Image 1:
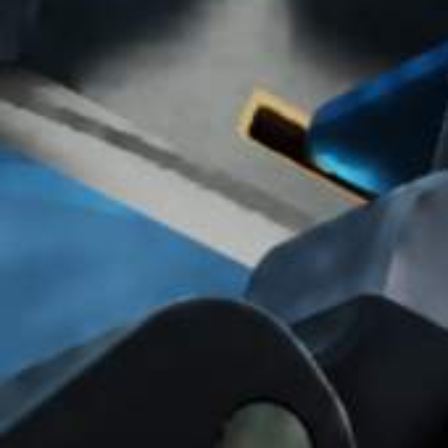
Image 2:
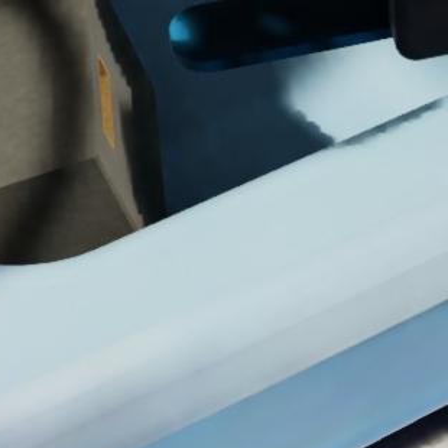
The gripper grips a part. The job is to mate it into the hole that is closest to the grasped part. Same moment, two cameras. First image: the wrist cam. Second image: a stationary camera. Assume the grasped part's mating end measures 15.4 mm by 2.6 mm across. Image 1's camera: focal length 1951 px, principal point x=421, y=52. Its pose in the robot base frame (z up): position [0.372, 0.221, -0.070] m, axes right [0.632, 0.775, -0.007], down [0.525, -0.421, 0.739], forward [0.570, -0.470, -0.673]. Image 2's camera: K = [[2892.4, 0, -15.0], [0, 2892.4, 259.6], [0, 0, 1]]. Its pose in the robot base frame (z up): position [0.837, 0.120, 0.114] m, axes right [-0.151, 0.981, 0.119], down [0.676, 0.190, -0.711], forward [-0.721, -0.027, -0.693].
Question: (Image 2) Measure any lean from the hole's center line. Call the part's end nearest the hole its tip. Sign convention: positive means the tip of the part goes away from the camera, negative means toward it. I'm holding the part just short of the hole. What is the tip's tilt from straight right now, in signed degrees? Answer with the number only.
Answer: -12

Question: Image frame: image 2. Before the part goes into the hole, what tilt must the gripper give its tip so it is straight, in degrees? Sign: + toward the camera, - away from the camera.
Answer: -12°

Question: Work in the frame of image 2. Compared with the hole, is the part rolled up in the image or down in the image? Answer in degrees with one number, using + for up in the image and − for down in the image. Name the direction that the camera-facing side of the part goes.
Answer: 1

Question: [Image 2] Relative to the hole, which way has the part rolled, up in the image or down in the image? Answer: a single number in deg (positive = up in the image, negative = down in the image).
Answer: 1
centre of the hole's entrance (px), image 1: x=325, y=153
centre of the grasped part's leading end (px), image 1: x=351, y=170
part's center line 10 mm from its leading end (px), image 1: x=415, y=139
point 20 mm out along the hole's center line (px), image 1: x=444, y=147
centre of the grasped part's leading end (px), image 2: x=170, y=43
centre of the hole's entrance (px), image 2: x=106, y=100
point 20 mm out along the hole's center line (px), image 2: x=222, y=62
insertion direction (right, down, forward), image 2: [-0.92, 0.29, 0.26]
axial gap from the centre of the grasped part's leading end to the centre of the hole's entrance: 12.9 mm
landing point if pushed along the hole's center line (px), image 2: x=96, y=68
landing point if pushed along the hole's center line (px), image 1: x=279, y=172

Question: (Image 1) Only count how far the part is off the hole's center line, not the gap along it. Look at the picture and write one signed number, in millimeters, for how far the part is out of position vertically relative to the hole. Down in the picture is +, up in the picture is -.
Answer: +1.7 mm

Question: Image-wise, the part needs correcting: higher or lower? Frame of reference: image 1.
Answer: Higher
